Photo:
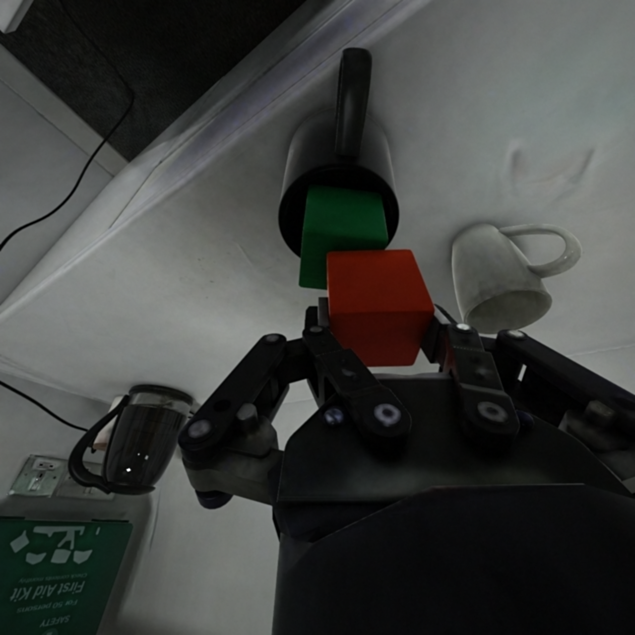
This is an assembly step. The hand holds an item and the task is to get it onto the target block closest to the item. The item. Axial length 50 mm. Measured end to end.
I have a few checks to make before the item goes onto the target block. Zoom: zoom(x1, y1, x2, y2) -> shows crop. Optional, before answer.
zoom(260, 160, 540, 440)
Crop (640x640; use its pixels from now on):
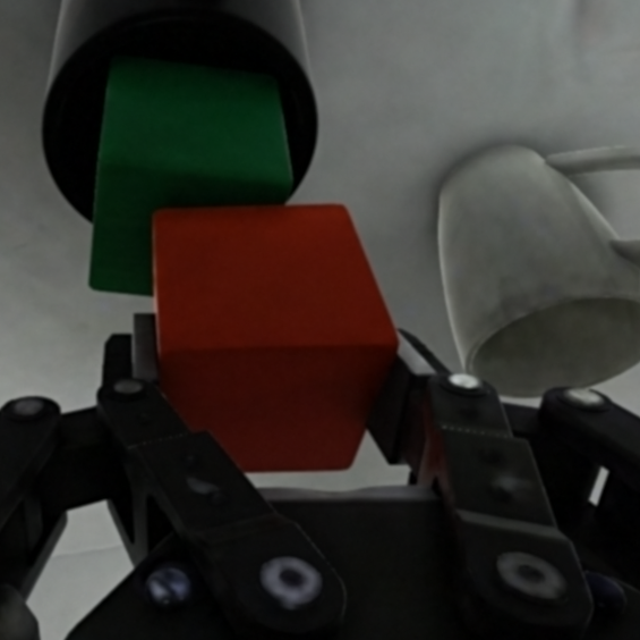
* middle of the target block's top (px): (180, 243)
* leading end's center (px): (240, 277)
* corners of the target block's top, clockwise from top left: (97, 159), (295, 183), (245, 309), (86, 292)
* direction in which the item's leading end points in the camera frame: [0.00, -0.74, 0.67]
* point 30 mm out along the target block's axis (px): (180, 328)
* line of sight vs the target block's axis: 44 degrees
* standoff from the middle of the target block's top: 4 mm
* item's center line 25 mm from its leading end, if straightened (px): (245, 347)
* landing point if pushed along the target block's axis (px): (239, 266)
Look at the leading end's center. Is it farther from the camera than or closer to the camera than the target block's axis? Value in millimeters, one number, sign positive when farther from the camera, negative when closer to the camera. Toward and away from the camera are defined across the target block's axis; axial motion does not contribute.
10
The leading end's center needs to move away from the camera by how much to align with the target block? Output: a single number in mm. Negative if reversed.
-10
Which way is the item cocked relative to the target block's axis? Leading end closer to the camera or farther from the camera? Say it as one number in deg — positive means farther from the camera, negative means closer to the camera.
6
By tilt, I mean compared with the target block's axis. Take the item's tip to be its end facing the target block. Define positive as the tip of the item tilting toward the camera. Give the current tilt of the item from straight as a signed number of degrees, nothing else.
-6
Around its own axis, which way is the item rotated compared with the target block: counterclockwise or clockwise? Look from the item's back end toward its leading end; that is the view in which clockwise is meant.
counterclockwise
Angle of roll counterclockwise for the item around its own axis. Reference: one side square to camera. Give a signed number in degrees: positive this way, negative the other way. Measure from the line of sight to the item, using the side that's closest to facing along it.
-13
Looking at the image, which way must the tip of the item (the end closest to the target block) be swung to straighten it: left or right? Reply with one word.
right
